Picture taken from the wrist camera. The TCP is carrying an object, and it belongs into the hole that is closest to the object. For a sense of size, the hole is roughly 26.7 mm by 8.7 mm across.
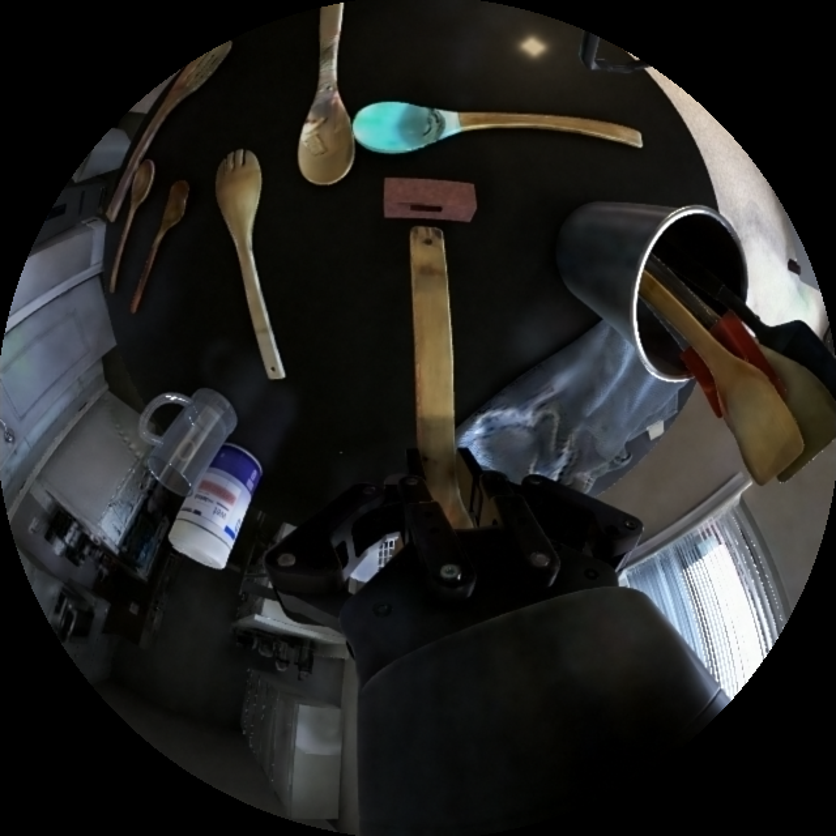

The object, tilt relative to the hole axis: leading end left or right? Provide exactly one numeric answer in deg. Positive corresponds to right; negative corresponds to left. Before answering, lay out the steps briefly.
Leading end at (426, 228)
50 mm back along its center line: (429, 277)
If it were straight, that would be at (427, 285)
The difference has a component of 1.4 px right
At about 1.42 px/mm, that's 1.4 / 1.42 = 1.0 mm
Its rear end leans asin(1.0 / 50) = 1° that way, so its leading end points left
Final answer: -1

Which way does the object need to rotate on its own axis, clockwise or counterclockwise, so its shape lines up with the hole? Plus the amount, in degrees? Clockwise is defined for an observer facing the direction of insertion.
counterclockwise, 3 degrees

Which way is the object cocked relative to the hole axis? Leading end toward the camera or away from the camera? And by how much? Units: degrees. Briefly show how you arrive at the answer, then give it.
If it were straight, the object would be seen about 58° from end-on
It's seen about 44° from end-on
Its rear end leans 58 - 44 = 14° toward the camera, so its leading end points away from the camera
Final answer: away, 14 degrees
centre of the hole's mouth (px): (426, 208)
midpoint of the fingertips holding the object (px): (436, 463)
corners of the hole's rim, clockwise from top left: (409, 204), (443, 206), (441, 212), (408, 210)
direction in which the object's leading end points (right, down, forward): [-0.02, -0.99, 0.15]
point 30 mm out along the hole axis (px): (426, 238)
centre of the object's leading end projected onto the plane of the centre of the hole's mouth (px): (425, 208)
